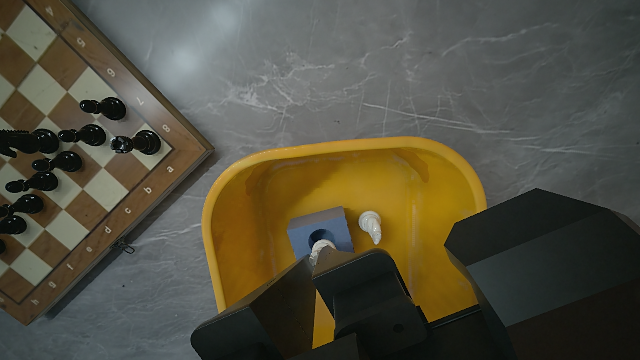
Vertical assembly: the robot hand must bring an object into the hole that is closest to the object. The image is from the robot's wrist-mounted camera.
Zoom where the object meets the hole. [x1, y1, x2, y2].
[270, 180, 370, 280]
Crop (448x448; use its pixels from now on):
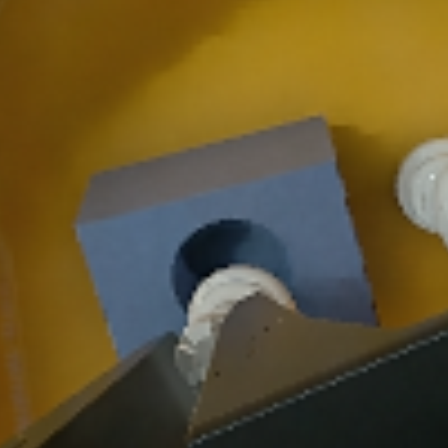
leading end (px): [244, 320]
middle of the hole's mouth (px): [232, 276]
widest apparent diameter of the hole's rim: 123 px
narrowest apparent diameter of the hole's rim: 113 px
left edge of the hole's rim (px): [170, 277]
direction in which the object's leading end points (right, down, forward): [0.18, 0.11, 0.98]
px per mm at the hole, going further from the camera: 5.4
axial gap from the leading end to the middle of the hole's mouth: 5 mm
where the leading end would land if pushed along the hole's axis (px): [243, 306]
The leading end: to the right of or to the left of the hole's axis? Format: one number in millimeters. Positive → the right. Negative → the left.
2
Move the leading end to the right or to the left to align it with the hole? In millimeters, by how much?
2 mm left
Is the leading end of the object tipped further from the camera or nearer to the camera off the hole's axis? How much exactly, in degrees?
19° further
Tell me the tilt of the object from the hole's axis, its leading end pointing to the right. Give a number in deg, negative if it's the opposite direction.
10
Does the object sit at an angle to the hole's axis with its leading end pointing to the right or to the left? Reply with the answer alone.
right
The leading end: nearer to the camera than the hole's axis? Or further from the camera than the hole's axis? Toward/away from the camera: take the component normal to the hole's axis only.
further
